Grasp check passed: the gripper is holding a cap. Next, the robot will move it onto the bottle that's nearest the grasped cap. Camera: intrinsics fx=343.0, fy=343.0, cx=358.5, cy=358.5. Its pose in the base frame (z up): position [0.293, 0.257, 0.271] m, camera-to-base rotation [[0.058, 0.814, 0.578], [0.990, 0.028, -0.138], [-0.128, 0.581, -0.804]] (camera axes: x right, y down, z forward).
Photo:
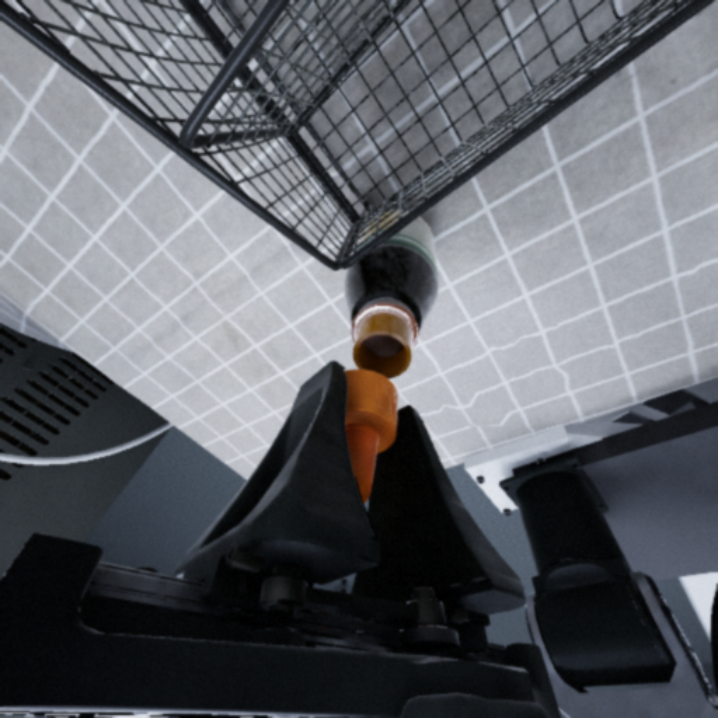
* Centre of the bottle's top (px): [381, 356]
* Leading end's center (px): [360, 395]
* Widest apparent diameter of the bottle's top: 59 px
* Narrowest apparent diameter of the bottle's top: 48 px
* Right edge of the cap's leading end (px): [397, 400]
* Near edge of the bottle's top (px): [386, 331]
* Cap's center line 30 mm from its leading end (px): [354, 459]
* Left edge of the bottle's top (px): [352, 351]
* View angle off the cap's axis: 48.1 degrees
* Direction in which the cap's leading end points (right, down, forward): [0.06, -0.67, 0.74]
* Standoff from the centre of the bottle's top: 12.5 mm
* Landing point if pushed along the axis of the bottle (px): [363, 377]
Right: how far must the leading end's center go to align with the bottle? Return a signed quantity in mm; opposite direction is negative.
6.3
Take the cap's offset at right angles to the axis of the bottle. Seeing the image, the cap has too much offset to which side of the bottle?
The left
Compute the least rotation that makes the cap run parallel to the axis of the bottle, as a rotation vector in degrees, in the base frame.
[3, -6, 0]
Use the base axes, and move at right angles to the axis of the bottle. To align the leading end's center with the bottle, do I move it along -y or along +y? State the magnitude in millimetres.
+y, 8.3 mm
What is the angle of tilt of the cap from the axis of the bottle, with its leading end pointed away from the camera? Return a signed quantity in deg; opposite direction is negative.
-5.6
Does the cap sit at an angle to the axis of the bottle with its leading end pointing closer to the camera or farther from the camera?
Closer
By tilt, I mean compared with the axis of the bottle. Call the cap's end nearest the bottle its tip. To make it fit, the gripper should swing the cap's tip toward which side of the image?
Right
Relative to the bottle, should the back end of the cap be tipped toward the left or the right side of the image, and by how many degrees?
Toward the left side, 4.3 degrees
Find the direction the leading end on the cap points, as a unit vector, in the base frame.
[-0.11, -0.06, -0.99]
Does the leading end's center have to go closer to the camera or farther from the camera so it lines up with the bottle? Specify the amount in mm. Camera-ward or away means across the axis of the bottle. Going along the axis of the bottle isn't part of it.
Closer, 13.0 mm
